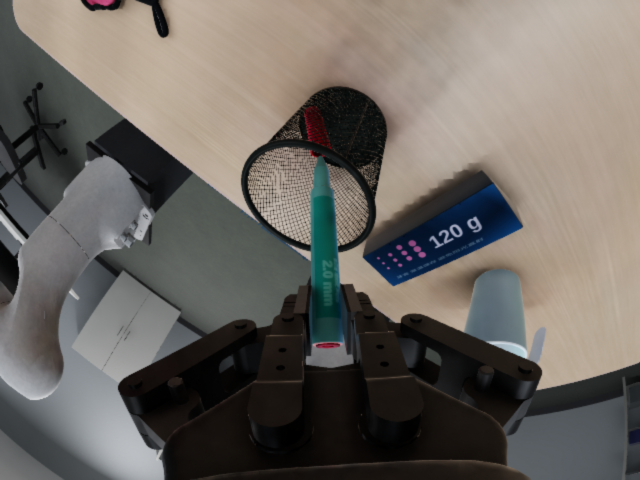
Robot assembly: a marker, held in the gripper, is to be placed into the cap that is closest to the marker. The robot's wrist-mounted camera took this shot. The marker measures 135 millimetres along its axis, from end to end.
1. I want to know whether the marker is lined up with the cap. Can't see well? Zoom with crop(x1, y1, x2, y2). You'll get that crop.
crop(270, 120, 370, 220)
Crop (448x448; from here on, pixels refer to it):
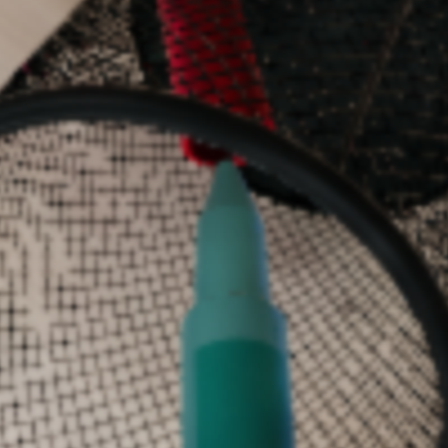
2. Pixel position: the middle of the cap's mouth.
(229, 140)
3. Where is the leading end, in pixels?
(227, 165)
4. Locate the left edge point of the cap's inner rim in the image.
(189, 149)
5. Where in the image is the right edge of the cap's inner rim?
(268, 132)
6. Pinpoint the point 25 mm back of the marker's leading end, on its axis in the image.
(231, 276)
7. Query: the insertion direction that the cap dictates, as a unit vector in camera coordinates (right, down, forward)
[-0.17, -0.93, 0.31]
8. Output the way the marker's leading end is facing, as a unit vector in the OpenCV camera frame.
[-0.03, -0.86, 0.50]
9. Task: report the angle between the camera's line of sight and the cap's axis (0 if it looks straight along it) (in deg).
55
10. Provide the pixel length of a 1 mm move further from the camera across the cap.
3.3
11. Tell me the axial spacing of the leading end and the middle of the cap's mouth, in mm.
8
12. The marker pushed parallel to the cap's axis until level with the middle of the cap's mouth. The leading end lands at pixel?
(219, 128)
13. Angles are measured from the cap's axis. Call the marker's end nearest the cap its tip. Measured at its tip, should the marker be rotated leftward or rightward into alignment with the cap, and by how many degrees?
Leftward, 7°
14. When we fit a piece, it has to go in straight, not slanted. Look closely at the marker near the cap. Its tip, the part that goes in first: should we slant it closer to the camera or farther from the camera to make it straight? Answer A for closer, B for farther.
A
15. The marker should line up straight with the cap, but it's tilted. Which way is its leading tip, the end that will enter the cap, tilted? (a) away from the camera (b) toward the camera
a
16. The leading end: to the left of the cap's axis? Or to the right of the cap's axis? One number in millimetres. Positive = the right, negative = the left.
-1
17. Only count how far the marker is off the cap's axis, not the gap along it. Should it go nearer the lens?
No
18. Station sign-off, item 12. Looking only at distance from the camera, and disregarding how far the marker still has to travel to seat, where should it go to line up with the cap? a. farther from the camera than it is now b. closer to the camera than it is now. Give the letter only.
a
